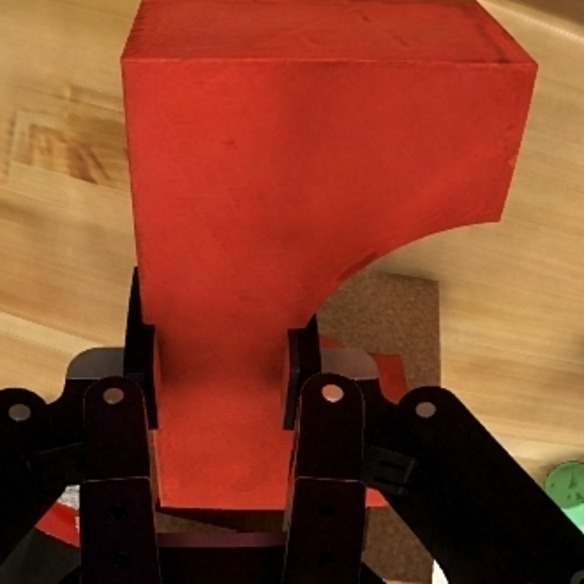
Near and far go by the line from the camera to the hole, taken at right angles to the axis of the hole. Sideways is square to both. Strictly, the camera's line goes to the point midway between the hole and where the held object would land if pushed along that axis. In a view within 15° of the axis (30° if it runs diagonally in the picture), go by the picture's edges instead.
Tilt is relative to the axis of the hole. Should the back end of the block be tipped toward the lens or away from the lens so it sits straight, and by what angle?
Toward the lens, 6°
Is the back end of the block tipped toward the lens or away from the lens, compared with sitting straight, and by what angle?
Away from the lens, 6°
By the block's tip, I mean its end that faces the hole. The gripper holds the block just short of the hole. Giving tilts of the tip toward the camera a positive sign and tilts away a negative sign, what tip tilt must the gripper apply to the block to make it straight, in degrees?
-6°
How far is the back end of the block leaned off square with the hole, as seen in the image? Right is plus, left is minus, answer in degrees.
-8°
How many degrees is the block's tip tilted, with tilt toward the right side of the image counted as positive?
8°
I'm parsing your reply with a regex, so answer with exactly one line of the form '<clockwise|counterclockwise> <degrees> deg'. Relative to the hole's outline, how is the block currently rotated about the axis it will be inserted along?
counterclockwise 10 deg
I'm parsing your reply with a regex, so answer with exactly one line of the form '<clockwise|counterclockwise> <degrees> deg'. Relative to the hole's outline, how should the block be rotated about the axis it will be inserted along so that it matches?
clockwise 10 deg
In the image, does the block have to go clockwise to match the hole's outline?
Yes.
